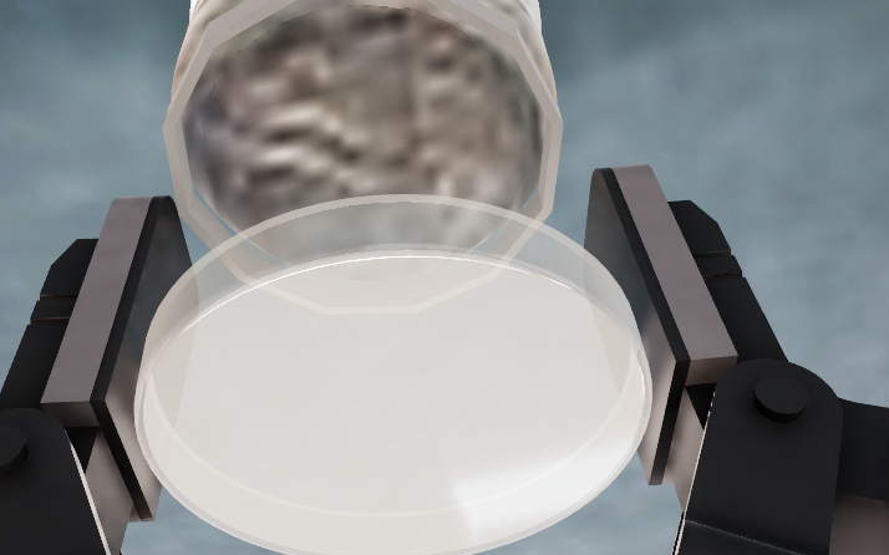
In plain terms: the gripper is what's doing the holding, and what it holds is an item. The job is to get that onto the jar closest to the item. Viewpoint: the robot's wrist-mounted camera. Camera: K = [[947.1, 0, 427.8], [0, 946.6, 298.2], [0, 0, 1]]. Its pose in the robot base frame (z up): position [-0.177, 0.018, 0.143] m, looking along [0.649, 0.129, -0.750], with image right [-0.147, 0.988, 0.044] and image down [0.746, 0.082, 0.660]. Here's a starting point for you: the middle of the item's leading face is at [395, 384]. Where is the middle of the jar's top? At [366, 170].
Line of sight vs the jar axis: 34 degrees
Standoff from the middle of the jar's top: 26 mm
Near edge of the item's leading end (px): [397, 194]
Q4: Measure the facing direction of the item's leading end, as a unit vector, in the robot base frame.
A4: [-0.06, -0.03, -1.00]
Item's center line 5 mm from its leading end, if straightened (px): [395, 416]
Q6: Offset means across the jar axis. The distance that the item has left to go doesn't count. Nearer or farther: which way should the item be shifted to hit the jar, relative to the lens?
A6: Nearer
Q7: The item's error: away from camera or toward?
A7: Away from the camera.
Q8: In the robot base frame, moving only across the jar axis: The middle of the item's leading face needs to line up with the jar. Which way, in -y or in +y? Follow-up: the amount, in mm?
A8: -y, 5 mm
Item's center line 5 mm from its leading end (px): [396, 418]
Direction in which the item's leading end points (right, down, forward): [-0.06, -0.71, 0.70]
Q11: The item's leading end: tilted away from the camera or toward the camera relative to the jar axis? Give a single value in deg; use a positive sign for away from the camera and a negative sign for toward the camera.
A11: -4
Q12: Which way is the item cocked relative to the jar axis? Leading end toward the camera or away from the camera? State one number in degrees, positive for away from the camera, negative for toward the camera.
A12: -4
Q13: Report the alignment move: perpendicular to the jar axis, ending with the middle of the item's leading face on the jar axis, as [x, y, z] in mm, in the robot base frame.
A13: [-12.9, -5.0, 0.0]
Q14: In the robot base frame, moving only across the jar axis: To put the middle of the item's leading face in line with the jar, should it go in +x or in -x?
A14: -x
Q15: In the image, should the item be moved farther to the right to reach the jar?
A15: No
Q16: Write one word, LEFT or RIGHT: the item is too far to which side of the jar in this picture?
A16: RIGHT
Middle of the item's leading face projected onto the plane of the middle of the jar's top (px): [391, 250]
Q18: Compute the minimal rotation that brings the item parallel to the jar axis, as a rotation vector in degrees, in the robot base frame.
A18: [2, -4, 0]
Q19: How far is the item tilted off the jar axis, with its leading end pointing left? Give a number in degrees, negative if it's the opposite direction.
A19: 1
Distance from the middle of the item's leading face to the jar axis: 14 mm
